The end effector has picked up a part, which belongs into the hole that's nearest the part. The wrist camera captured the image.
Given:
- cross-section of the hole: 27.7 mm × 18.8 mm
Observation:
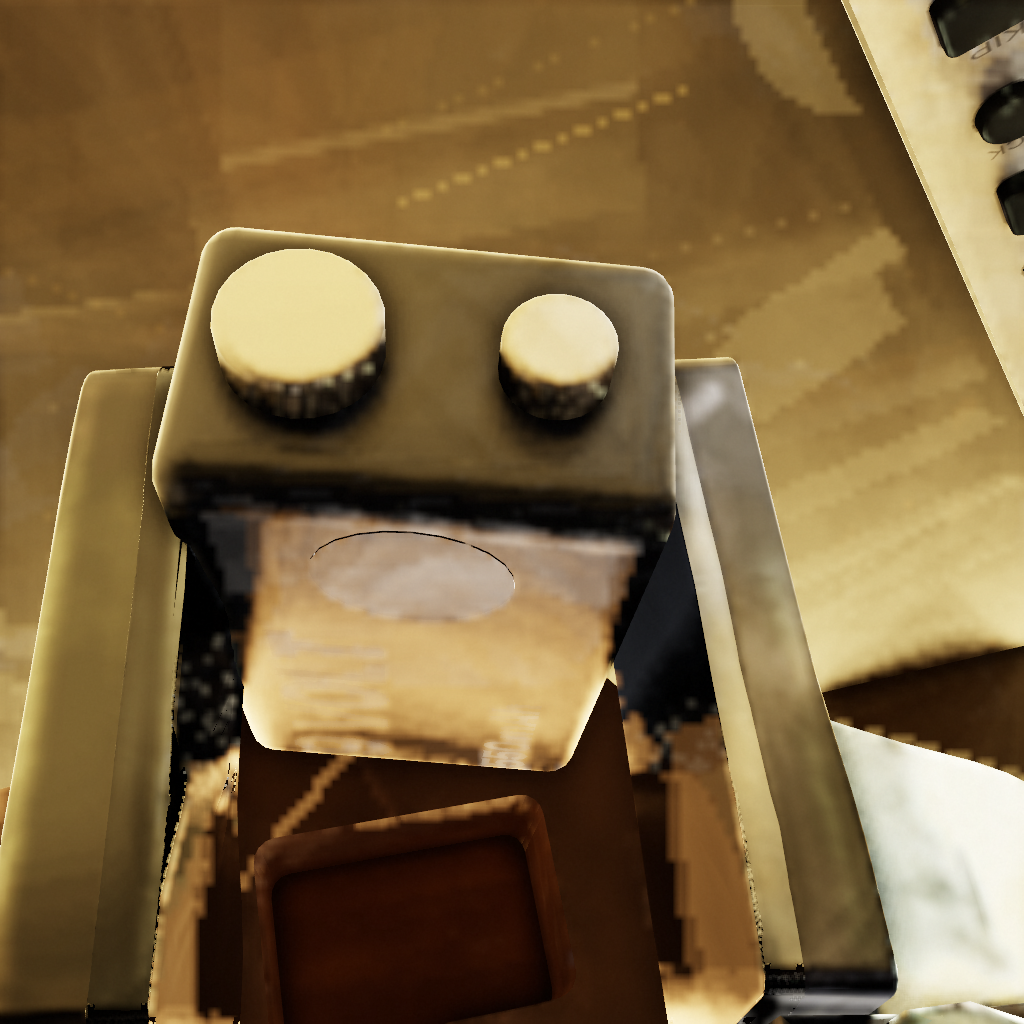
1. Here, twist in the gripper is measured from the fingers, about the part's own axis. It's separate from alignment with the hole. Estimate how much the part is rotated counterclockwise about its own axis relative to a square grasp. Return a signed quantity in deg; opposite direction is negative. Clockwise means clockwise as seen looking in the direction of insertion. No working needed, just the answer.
-7.8

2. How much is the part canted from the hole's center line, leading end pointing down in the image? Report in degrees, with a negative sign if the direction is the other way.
0.1

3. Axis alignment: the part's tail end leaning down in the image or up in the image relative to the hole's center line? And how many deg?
Up, 0.1 degrees

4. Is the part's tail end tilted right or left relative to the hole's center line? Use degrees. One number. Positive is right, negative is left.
-0.7

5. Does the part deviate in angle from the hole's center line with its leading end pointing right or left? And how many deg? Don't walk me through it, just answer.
Right, 0.7 degrees

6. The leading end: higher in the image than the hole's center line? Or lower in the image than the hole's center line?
Higher

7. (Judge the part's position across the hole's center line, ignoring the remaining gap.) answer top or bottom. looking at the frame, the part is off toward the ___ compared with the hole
top

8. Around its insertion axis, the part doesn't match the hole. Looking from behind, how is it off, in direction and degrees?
Clockwise by 14.6°

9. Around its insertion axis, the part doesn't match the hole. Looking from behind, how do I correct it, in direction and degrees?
Counter-clockwise by 14.6°

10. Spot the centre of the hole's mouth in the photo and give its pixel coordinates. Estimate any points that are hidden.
(413, 917)

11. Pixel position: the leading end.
(421, 668)

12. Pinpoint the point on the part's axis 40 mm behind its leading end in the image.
(427, 413)

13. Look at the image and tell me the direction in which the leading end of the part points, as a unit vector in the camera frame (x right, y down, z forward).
[-0.08, 0.46, 0.88]

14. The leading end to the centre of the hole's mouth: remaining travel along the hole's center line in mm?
Can't tell exactly when looking along the axis: probably 11 to 23 mm. A side view would help.

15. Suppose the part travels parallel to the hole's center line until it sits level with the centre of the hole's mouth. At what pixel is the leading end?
(417, 733)
